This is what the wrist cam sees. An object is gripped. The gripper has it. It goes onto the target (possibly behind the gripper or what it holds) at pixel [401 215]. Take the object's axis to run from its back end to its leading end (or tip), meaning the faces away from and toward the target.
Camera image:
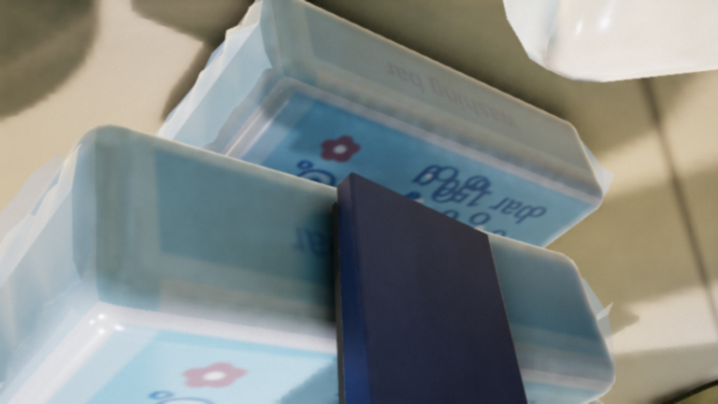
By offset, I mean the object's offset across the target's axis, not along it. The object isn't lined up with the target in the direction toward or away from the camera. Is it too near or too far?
Too near
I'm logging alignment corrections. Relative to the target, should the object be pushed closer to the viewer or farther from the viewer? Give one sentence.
It should be pushed farther from the viewer.
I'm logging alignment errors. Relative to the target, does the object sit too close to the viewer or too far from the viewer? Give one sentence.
It sits too close to the viewer.
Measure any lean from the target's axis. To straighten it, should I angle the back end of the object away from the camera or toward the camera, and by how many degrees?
Toward the camera, 3 degrees
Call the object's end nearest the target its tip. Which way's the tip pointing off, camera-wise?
Toward the camera.
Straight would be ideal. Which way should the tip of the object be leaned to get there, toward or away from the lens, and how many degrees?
Away from the lens, 3°
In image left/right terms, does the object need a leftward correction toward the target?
No
